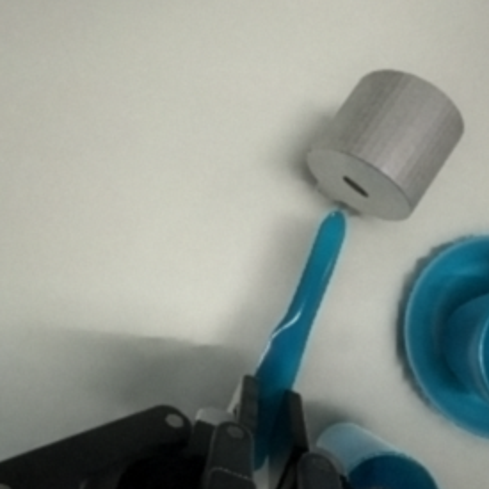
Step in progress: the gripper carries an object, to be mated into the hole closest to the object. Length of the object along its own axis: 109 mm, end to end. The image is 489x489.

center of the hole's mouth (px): (355, 186)
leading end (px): (339, 212)
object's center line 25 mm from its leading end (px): (319, 266)
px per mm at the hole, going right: 2.3
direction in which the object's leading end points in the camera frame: [0.38, -0.91, 0.18]
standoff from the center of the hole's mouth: 15.2 mm
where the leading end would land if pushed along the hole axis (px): (358, 184)
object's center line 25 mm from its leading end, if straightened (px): (307, 259)
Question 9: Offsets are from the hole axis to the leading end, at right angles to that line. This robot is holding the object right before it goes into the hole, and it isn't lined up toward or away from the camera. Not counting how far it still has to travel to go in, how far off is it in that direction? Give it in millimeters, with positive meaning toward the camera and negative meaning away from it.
+3.8 mm
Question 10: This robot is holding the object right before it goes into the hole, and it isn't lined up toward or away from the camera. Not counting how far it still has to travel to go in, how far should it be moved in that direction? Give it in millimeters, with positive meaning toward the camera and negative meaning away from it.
-3.8 mm
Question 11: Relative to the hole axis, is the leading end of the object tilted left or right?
left
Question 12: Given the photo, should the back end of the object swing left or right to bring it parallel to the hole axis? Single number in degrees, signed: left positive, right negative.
+13
